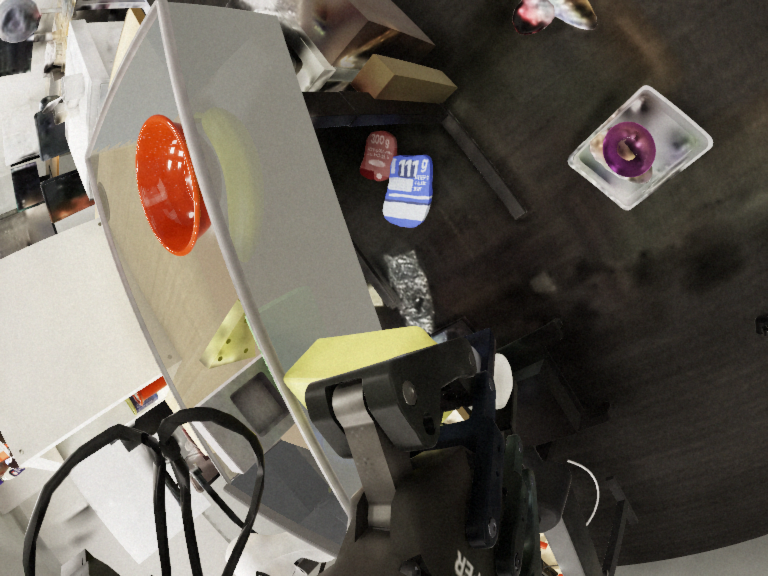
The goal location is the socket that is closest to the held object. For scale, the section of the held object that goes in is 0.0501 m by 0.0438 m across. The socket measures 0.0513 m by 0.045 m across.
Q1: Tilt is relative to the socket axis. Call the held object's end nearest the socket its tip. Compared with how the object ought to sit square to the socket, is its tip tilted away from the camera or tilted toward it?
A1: Toward it
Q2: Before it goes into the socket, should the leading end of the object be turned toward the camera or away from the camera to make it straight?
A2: away
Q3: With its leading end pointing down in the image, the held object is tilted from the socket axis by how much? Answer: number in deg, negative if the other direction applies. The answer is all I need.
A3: -10
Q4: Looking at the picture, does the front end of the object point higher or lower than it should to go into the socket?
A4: higher
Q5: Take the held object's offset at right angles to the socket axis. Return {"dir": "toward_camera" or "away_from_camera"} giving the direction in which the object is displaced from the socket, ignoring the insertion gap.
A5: {"dir": "toward_camera"}
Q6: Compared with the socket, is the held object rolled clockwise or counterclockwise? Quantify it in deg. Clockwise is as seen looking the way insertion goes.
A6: Counterclockwise, 7°
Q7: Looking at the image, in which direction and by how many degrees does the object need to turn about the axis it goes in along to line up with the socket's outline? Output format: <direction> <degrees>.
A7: clockwise 7
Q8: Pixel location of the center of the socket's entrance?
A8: (261, 404)
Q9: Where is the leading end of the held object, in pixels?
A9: (320, 383)
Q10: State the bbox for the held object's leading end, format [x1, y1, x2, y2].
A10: [280, 336, 355, 429]
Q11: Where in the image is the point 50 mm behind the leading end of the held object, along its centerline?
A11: (372, 383)
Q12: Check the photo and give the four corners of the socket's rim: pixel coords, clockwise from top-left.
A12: (228, 396), (261, 369), (292, 410), (262, 439)
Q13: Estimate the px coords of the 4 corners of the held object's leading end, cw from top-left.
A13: (318, 336), (355, 386), (323, 429), (280, 378)
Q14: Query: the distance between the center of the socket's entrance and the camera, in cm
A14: 36.4 cm
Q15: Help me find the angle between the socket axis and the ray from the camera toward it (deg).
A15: 25°
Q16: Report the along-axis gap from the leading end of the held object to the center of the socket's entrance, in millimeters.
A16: 116.5 mm
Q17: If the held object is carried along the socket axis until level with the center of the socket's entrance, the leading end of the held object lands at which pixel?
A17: (254, 400)
